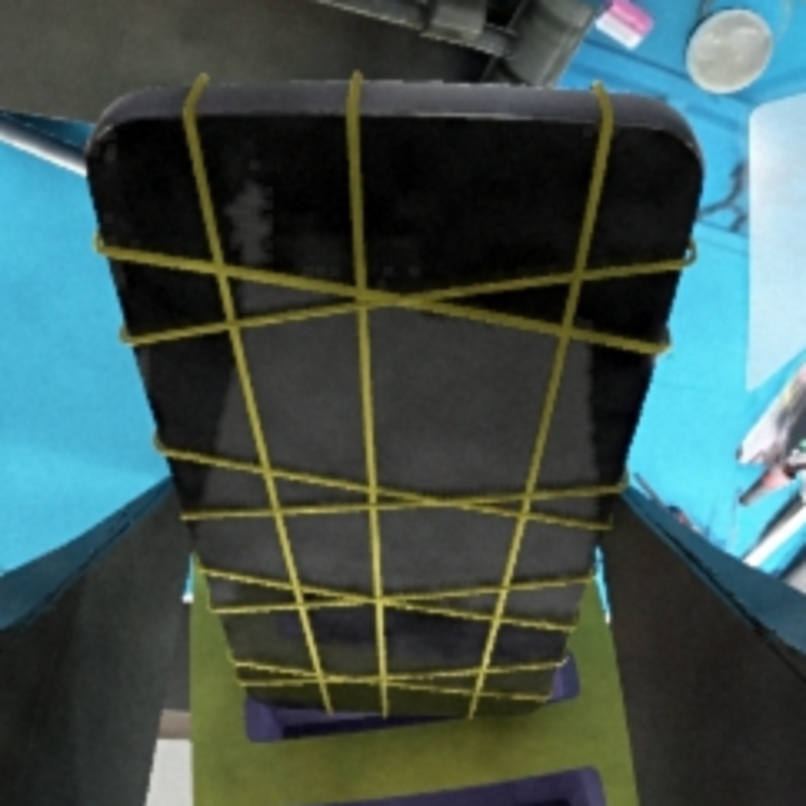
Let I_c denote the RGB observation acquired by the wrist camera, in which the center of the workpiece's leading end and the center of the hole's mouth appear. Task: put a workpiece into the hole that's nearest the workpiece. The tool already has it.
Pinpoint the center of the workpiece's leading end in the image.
(395, 702)
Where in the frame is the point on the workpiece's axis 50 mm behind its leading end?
(394, 608)
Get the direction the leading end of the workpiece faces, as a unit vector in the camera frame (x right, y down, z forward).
[0.01, 0.68, 0.73]
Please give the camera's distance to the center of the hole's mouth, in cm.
22.8 cm
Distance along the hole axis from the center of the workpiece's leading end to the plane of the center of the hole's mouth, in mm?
Hard to tell at this size: roughly 0 to 15 mm. A closer look would help.
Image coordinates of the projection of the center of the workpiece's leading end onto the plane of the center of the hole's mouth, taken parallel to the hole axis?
(396, 705)
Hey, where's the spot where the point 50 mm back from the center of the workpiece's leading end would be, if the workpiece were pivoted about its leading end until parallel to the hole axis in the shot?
(376, 621)
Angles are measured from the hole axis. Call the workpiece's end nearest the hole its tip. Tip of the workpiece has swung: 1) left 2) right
1
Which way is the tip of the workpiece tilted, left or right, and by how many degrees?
Left, 5 degrees
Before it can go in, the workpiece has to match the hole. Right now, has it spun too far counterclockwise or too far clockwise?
clockwise
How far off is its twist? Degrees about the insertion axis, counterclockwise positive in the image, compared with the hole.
-9
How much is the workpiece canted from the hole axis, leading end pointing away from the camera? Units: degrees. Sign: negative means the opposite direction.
-2
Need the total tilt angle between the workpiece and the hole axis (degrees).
5°
